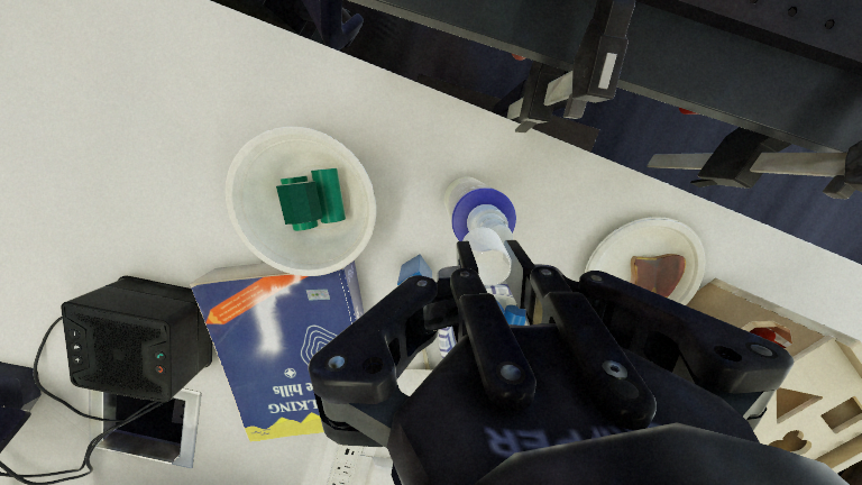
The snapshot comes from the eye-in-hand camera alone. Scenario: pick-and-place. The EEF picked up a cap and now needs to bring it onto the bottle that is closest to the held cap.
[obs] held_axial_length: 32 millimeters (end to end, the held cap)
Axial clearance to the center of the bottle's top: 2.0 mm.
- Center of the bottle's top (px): (499, 238)
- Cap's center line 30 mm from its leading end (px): (491, 266)
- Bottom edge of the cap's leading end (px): (480, 264)
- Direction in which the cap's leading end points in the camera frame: [-0.02, -0.35, 0.94]
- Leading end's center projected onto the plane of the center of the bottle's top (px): (480, 245)
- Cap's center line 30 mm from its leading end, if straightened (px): (490, 263)
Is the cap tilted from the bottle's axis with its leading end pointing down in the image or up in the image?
Up
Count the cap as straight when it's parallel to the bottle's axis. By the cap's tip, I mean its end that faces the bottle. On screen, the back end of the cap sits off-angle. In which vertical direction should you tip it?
Up
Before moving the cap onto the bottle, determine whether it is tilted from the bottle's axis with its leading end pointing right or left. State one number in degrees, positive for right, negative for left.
-0.7
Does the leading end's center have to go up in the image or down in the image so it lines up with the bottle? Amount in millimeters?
Up, 4 mm
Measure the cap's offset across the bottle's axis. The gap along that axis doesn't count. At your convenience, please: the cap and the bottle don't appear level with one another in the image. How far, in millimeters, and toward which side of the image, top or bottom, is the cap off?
Toward the bottom, 4 mm
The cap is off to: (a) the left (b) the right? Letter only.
a
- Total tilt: 3.9°
